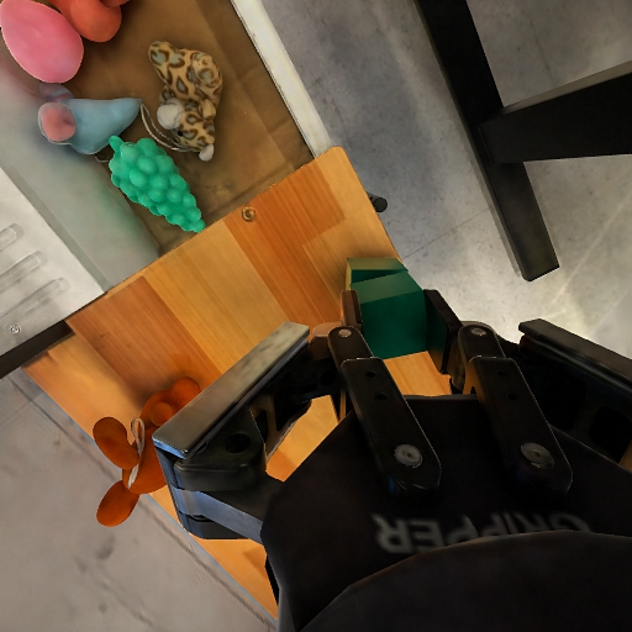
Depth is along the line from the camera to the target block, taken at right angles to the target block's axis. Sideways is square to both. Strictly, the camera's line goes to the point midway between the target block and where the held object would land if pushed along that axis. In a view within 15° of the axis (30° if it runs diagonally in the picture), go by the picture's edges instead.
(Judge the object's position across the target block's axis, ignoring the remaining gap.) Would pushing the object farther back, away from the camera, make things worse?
Yes
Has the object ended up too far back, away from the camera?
Yes
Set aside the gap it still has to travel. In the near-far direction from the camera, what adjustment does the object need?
Move it nearer the camera.
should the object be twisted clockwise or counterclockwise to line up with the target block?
clockwise
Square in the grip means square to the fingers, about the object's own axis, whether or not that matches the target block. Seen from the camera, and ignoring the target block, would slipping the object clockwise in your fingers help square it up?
Yes
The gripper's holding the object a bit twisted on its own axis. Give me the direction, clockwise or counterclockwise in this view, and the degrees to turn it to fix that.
Clockwise, 12°
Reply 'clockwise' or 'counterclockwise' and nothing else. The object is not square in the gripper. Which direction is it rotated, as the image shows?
counterclockwise
